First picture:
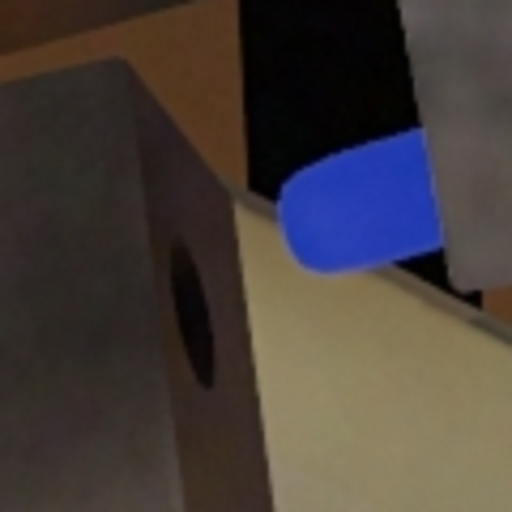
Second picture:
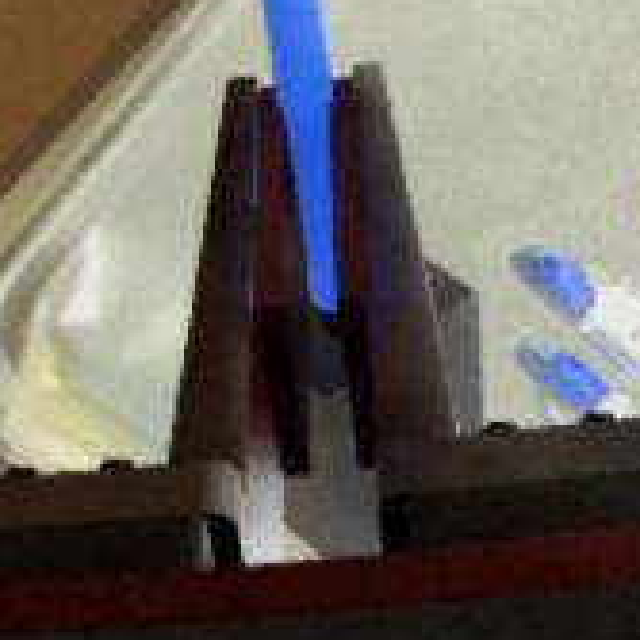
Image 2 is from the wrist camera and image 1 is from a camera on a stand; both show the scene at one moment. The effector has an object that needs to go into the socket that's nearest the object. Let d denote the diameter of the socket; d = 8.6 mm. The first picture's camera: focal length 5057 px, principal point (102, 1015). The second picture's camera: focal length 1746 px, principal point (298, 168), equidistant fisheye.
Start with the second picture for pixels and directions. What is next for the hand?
Swing the object's back end 4° away from the viewer, pivoting on its leading end. Move the object 2.1 mm to the right and 2.6 mm away from the viewer. Then push it straight in.
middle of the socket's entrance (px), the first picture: (192, 313)
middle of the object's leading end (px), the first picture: (287, 230)
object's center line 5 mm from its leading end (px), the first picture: (374, 204)
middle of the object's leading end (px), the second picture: (335, 300)
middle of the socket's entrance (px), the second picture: (353, 317)
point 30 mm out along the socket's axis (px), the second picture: (334, 136)
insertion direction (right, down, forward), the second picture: [0.10, 0.77, 0.63]
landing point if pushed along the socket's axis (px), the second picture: (339, 333)
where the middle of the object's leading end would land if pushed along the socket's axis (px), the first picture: (181, 253)
